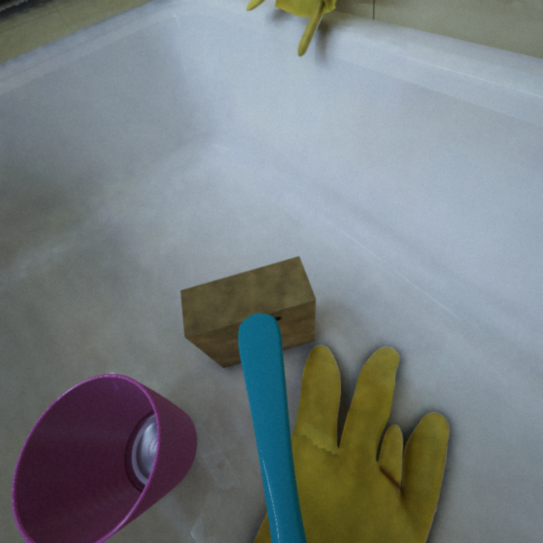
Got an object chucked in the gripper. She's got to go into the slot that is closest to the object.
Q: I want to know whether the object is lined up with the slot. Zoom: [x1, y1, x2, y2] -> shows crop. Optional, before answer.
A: [160, 230, 390, 460]
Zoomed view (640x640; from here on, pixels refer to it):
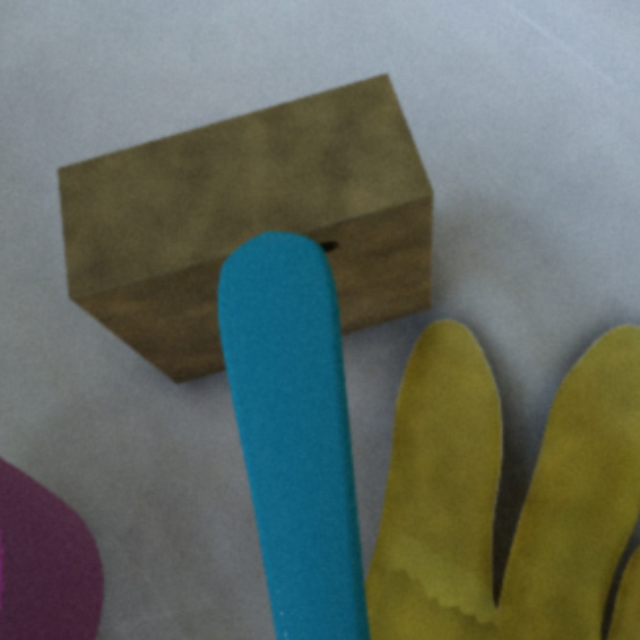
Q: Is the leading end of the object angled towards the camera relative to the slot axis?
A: no
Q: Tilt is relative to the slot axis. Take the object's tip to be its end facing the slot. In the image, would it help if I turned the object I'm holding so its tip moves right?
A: No
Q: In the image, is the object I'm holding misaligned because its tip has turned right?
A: Yes
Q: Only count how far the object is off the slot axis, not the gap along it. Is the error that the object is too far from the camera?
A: No
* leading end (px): (268, 237)
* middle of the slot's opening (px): (287, 258)
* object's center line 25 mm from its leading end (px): (283, 344)
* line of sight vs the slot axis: 68°
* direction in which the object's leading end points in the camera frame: [-0.15, -0.68, 0.72]
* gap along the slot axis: 2 mm
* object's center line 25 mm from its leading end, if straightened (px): (297, 354)
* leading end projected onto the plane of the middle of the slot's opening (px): (266, 230)
